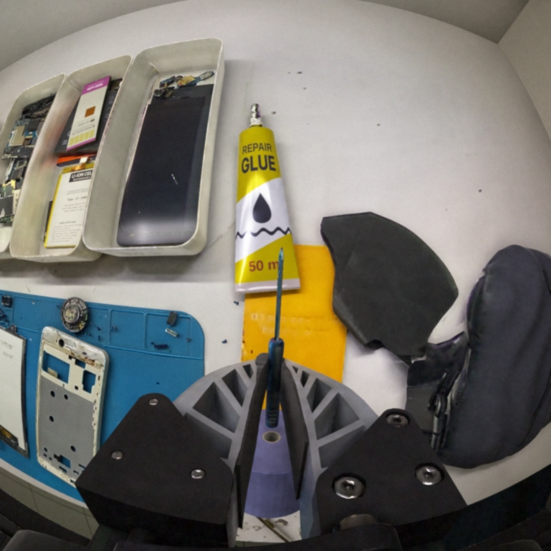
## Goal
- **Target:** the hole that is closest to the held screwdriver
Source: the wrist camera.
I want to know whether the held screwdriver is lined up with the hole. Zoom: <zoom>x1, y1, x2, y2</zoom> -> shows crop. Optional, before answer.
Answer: <zoom>240, 350, 340, 450</zoom>
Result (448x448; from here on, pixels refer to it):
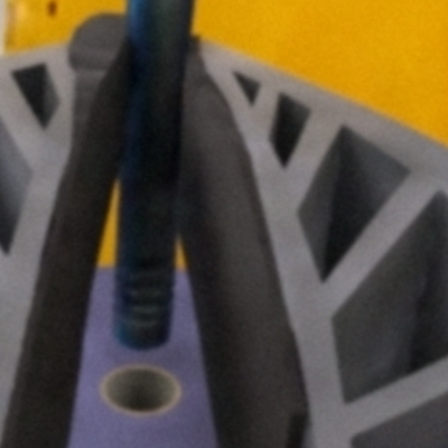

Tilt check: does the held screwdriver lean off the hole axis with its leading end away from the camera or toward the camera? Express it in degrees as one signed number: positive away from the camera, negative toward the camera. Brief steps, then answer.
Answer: If it were straight, the held screwdriver would be seen about 52° from end-on
It's seen about 47° from end-on
Its rear end leans 52 - 47 = 5° toward the camera, so its leading end points away from the camera
So: 5

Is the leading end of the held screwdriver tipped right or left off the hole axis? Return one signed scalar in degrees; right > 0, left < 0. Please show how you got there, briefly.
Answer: Leading end at (141, 334)
30 mm back along its center line: (155, 99)
If it were straight, that would be at (156, 86)
The difference has a component of 0.3 px left
At about 10.8 px/mm, that's 0.3 / 10.8 = 0.0 mm
Its rear end leans asin(0.0 / 30) = 0° that way
So: 0

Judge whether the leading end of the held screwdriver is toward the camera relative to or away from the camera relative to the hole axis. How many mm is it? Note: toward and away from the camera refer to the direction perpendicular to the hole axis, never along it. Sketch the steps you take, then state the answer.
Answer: Leading end at (141, 334), hole at (140, 389)
Gap along the axis ≈ 7.5 mm
Pushed straight in, it lands at (138, 387)
Its miss has a component of 1.9 px away from the camera
Scale that way ≈ 5.83 px/mm
Offset = 1.9 / 5.83 = 0.3 mm
So: away, 0.3 mm
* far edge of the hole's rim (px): (141, 368)
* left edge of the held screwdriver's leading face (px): (111, 332)
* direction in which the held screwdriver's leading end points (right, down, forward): [-0.05, 0.97, 0.23]
